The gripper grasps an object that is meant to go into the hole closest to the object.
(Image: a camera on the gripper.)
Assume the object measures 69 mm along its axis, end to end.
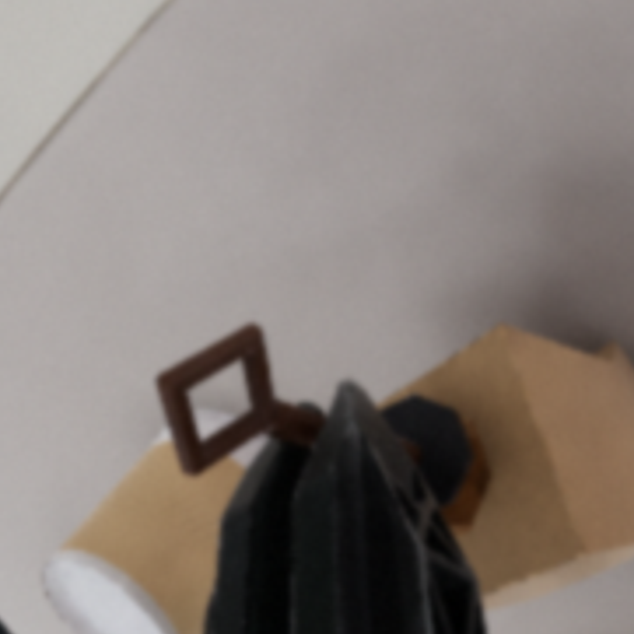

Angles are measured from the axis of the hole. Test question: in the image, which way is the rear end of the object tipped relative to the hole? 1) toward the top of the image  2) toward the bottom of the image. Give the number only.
1

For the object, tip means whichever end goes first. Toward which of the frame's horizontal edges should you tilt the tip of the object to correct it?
Toward the top edge

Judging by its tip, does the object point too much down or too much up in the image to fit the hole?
down

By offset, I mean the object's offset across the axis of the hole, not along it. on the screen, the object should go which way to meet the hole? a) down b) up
a

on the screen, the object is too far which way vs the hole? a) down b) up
b

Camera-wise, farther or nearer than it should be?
Nearer

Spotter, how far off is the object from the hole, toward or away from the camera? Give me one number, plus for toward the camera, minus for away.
+2.5 mm

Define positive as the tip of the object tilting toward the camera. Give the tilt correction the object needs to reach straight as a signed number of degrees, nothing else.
13

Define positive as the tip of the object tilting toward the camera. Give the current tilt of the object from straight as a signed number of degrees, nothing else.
-13
